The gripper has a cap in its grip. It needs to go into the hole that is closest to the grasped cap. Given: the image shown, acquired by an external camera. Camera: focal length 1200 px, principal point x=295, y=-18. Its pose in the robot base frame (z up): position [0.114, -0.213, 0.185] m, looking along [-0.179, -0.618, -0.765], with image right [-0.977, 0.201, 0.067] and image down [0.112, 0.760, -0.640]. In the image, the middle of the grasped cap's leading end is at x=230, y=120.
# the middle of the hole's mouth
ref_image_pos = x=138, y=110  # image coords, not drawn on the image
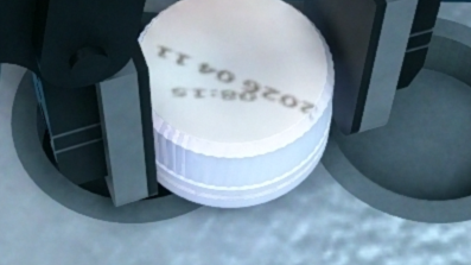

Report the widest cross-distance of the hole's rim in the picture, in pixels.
203 px

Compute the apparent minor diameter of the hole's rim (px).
169 px

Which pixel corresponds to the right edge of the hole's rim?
x=240, y=108

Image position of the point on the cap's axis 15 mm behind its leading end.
x=232, y=67

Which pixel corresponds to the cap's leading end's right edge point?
x=328, y=118

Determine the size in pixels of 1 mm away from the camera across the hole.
5.0

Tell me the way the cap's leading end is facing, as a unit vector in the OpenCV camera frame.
[-0.06, 0.64, 0.77]

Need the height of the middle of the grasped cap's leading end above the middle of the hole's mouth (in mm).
1.4 mm

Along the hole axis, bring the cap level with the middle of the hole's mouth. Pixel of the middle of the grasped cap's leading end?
x=230, y=124

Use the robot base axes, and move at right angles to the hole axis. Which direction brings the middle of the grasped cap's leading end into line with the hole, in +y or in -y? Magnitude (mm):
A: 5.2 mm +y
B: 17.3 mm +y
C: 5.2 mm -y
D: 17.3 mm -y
C

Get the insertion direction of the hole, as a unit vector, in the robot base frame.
[0.00, 0.00, -1.00]

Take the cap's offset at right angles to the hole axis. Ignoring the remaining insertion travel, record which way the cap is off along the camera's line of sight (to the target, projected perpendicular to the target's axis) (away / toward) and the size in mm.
Toward, 3.2 mm

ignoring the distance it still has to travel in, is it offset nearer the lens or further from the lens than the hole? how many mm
nearer the lens, 3.2 mm

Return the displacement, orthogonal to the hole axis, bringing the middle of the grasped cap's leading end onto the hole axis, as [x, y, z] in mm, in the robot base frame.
[14.6, -5.2, 0.0]
